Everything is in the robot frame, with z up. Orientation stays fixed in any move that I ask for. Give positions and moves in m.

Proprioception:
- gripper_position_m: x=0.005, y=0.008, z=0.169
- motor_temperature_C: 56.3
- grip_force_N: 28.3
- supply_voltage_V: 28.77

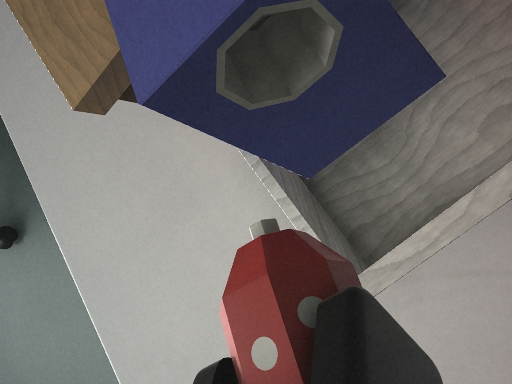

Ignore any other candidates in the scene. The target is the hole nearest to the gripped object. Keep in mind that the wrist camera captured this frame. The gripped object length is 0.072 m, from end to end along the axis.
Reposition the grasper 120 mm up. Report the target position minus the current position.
x=0.000, y=0.000, z=0.120

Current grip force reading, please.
28.3 N
